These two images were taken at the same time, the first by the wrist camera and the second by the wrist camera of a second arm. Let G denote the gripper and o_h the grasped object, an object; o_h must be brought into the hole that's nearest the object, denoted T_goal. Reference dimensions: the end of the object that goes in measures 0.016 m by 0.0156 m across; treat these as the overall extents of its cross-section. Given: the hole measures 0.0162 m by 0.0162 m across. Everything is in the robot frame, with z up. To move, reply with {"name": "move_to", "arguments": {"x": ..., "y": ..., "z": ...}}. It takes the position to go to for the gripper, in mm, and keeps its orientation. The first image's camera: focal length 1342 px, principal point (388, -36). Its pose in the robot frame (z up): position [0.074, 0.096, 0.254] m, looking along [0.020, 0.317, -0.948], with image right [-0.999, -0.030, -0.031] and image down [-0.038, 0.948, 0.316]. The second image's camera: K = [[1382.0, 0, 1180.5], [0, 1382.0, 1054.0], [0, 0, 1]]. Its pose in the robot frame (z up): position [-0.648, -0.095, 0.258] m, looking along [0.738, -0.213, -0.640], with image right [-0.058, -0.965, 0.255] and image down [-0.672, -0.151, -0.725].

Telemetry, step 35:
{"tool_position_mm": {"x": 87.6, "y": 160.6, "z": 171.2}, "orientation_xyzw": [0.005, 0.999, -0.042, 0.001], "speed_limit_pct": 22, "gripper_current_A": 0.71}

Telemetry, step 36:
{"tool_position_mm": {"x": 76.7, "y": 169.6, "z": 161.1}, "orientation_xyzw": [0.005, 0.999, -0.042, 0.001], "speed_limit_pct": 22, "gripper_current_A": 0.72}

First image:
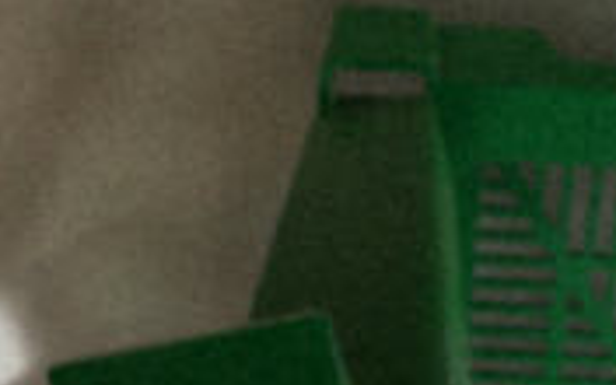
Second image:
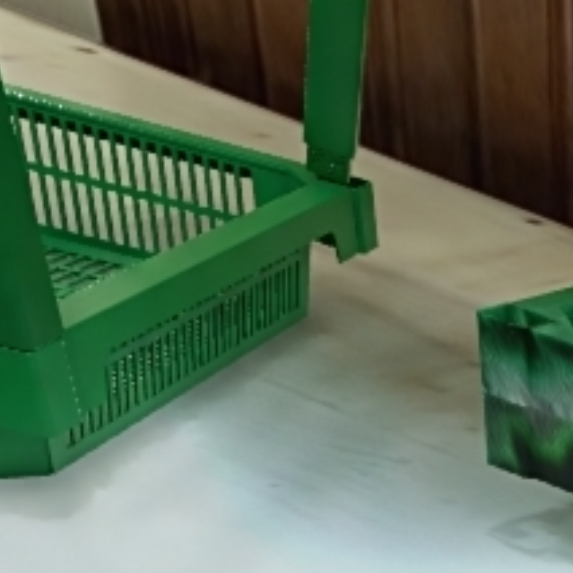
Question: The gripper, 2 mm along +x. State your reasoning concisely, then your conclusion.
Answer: Now at {"x": 76.7, "y": 169.6, "z": 161.1}
Move by {"x": 2.0, "y": 0.0, "z": 0.0}
x: 76.7 + 2.0 = 78.7
y: 169.6 + 0.0 = 169.6
z: 161.1 + 0.0 = 161.1
So: {"name": "move_to", "arguments": {"x": 78.7, "y": 169.6, "z": 161.1}}
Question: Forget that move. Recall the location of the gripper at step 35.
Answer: {"x": 87.6, "y": 160.6, "z": 171.2}
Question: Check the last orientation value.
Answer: [0.005, 0.999, -0.042, 0.001]
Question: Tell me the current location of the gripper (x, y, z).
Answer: {"x": 76.7, "y": 169.6, "z": 161.1}
